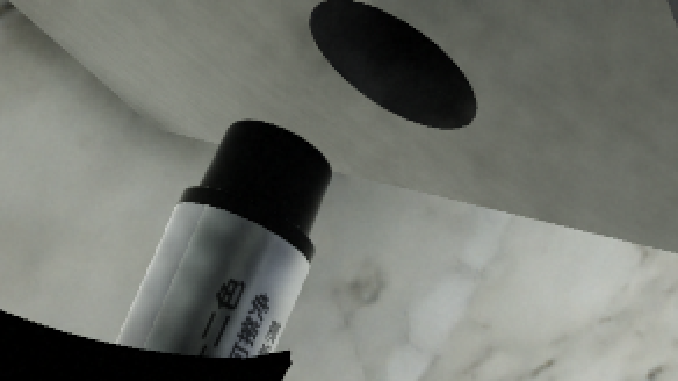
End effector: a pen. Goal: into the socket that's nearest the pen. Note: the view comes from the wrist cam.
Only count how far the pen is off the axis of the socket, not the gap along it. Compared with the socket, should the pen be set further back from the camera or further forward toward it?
Further forward
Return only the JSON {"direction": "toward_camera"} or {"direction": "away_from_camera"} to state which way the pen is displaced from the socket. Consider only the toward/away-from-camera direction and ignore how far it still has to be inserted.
{"direction": "away_from_camera"}
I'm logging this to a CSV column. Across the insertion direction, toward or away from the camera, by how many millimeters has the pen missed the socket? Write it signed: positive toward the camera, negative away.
-8.1
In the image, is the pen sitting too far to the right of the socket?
No
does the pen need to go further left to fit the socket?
no
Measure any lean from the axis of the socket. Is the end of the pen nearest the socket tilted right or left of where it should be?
left
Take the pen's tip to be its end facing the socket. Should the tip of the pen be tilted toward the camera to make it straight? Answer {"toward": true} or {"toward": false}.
{"toward": true}
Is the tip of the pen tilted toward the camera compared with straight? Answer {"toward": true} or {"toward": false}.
{"toward": false}
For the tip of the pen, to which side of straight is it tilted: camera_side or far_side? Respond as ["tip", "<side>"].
["tip", "far_side"]
